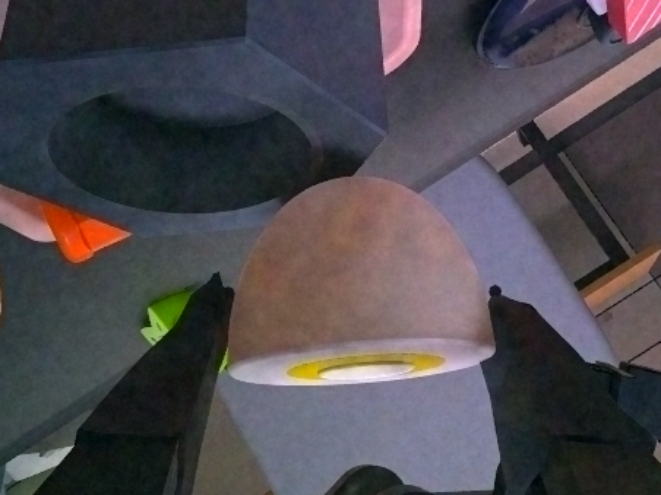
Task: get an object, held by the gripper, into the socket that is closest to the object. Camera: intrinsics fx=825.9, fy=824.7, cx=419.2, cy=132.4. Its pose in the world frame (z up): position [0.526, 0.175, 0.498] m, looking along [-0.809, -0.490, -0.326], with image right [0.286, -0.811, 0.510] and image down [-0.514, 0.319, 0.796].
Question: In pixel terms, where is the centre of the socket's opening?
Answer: [184, 158]

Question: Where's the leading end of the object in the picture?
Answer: [352, 183]

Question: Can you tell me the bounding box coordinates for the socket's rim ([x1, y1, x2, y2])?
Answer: [48, 86, 311, 213]

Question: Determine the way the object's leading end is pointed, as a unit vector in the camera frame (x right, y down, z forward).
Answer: [-0.08, -0.92, 0.39]

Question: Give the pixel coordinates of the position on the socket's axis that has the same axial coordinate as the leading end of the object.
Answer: [183, 177]

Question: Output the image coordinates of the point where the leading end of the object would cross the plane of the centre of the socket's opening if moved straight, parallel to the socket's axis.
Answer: [351, 165]

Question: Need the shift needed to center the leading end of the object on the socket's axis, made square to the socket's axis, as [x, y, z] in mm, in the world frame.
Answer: [-1.4, 23.4, -11.9]

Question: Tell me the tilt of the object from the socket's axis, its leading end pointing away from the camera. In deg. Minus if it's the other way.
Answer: -8

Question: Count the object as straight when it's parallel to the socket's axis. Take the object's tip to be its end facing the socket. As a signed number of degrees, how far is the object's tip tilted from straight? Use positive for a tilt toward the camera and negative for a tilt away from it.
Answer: +8°

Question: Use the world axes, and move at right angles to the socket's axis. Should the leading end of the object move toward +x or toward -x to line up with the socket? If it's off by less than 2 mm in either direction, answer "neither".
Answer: neither

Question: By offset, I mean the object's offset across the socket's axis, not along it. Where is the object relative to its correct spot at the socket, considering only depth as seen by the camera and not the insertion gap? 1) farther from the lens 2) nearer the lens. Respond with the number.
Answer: 1

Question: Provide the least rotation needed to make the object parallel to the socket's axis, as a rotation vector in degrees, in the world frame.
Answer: [-2, 7, -3]

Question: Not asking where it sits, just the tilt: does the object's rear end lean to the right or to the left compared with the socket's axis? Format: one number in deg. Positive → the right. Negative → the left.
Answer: 1
